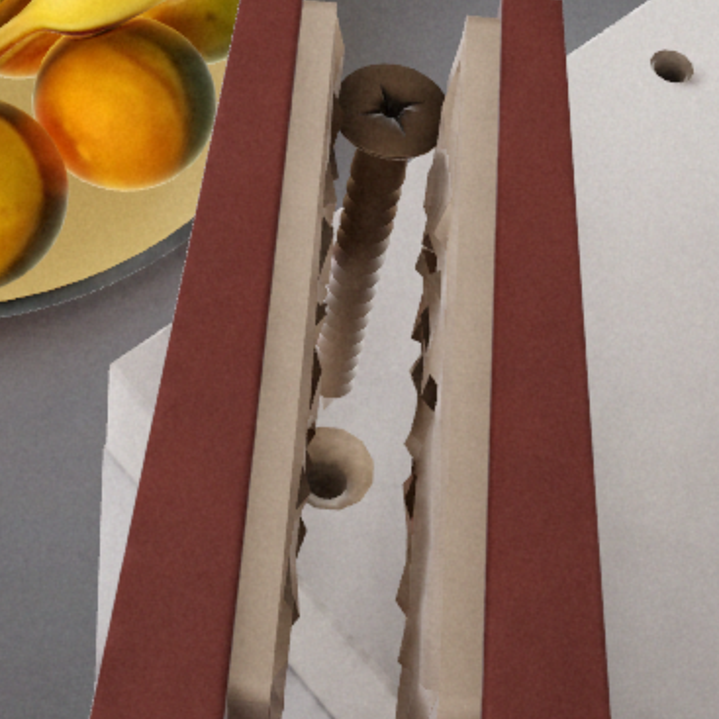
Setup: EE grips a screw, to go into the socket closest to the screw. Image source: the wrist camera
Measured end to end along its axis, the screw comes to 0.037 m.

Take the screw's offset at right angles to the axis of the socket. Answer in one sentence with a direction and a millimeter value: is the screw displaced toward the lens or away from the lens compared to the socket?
It is displaced 3.5 mm toward the lens.
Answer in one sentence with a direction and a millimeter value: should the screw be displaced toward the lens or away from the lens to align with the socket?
It should be displaced 3.5 mm away from the lens.
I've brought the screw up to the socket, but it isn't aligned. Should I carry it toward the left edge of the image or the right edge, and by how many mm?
The right edge, 1.5 mm
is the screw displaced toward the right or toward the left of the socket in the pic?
toward the left
